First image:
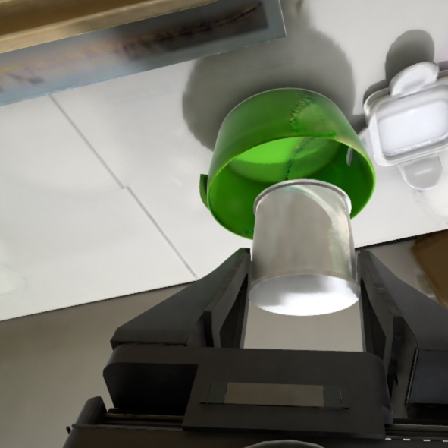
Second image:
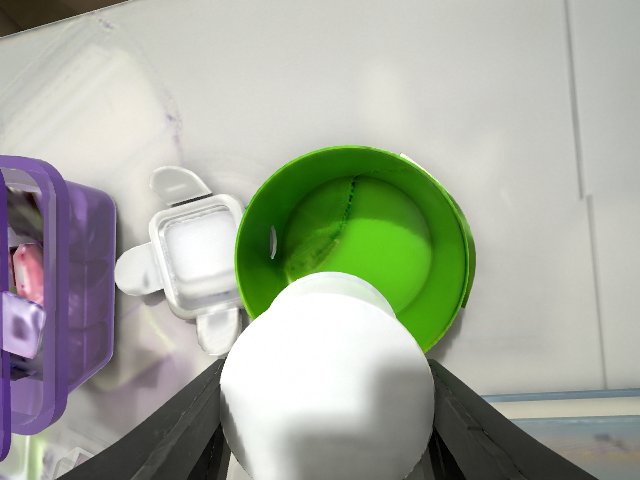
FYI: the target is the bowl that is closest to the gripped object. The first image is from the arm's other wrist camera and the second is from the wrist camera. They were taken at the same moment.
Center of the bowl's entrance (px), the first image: (292, 197)
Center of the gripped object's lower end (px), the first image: (302, 207)
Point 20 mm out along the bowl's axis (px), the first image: (297, 225)
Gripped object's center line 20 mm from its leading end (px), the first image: (302, 243)
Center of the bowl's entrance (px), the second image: (344, 264)
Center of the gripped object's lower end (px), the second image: (330, 339)
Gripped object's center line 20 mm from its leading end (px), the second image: (328, 360)
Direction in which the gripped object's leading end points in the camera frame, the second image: [0.05, -0.02, 1.00]
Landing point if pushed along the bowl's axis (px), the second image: (339, 318)
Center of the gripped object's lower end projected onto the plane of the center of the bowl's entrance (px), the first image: (295, 170)
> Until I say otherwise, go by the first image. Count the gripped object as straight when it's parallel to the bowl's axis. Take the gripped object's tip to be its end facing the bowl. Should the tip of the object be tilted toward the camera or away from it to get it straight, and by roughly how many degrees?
Away from the camera, 3°
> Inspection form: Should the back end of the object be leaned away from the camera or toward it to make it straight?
The back end should be leaned 3° toward the camera.
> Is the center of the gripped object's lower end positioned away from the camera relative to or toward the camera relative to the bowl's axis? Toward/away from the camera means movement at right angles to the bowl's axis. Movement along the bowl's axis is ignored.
Toward
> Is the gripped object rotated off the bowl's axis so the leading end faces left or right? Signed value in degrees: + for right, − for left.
+8
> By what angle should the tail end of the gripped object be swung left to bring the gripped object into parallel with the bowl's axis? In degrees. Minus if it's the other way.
-8
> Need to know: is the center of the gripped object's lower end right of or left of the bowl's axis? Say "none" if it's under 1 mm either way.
Right
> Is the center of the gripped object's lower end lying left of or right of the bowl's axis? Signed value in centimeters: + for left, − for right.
-0.39
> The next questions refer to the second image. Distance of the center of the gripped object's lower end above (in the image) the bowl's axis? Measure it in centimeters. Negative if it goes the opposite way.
-2.34
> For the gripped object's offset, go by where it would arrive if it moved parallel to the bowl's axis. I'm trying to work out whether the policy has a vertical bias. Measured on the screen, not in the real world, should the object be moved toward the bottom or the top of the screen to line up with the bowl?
Top
